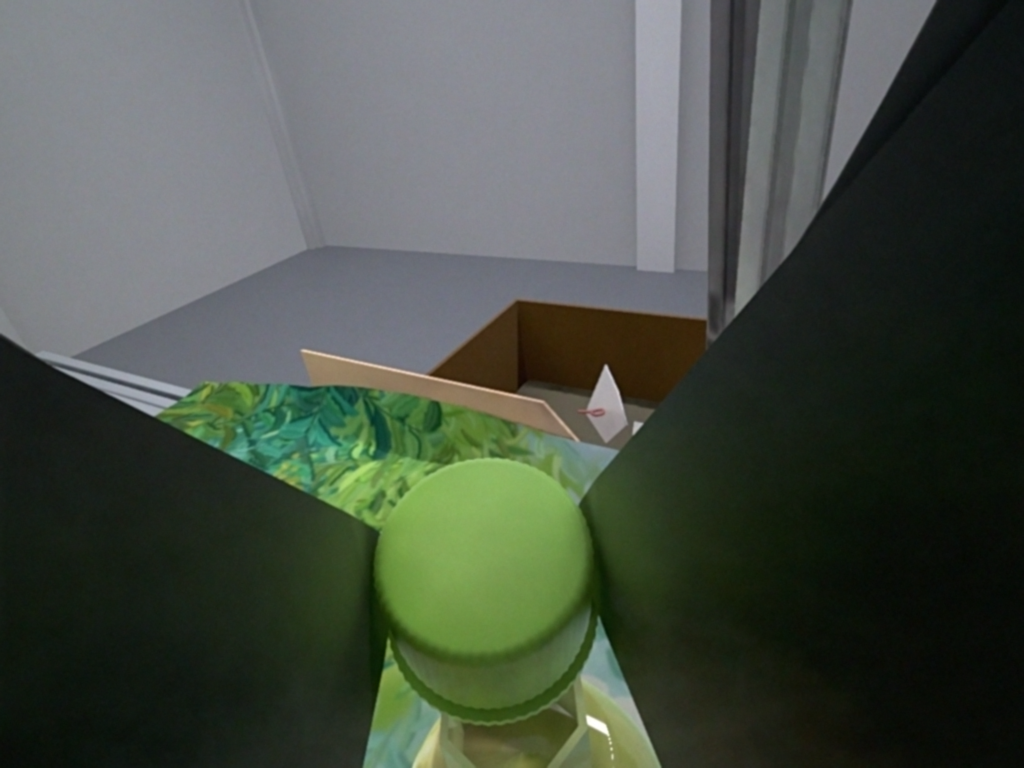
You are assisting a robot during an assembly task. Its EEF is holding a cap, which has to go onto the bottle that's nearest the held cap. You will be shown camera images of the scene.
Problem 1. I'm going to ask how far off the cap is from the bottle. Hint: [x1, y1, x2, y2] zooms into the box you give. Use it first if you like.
[210, 348, 630, 768]
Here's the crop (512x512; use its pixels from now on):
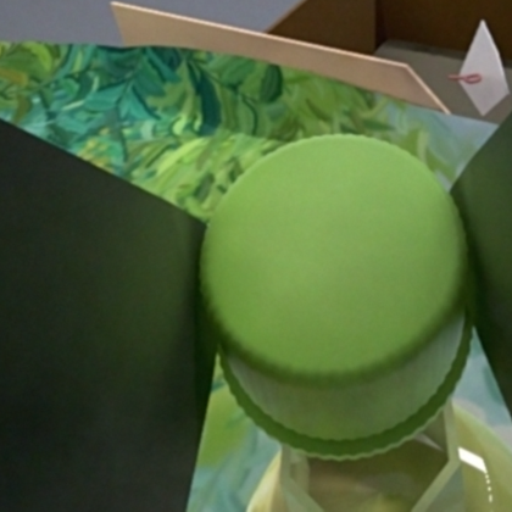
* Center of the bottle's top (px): (369, 435)
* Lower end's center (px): (345, 315)
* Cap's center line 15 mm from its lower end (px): (336, 260)
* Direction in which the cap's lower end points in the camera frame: [0.05, 0.69, 0.72]
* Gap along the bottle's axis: 22.7 mm
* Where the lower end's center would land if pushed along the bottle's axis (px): (366, 416)
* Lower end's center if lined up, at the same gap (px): (348, 332)
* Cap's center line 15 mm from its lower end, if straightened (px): (328, 232)

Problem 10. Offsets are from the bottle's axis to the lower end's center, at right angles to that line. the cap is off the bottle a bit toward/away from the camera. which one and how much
away, 2.7 mm

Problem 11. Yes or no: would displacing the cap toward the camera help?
Yes

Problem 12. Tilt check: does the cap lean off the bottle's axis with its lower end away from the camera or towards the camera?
Away
